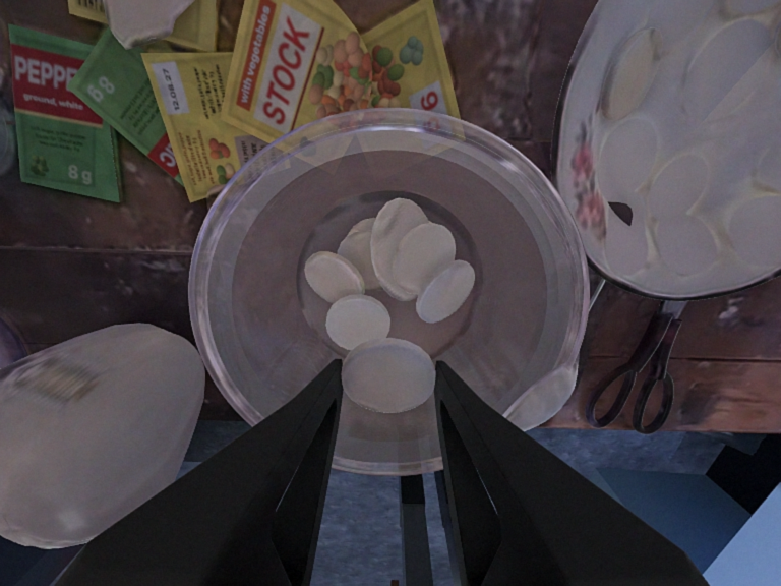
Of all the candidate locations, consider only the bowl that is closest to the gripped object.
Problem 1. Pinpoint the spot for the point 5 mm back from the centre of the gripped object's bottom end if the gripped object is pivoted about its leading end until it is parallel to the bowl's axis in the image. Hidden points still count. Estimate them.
(388, 380)
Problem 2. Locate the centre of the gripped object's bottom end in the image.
(388, 373)
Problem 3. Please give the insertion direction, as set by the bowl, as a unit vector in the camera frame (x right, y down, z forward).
[0.00, -0.33, 0.94]
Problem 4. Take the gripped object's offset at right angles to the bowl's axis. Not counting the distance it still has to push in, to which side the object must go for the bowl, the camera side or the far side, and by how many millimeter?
To the camera side, 10 mm.
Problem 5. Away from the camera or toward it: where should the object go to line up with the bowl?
Toward it
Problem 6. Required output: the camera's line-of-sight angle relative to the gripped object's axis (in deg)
48°
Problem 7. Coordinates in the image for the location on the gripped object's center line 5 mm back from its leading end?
(388, 382)
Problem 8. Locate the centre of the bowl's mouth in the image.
(390, 337)
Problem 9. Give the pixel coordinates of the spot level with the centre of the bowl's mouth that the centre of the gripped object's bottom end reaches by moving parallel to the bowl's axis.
(388, 356)
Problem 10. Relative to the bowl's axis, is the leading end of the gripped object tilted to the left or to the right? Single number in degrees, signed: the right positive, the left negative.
-1
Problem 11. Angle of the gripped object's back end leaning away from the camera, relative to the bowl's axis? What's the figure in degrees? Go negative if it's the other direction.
11
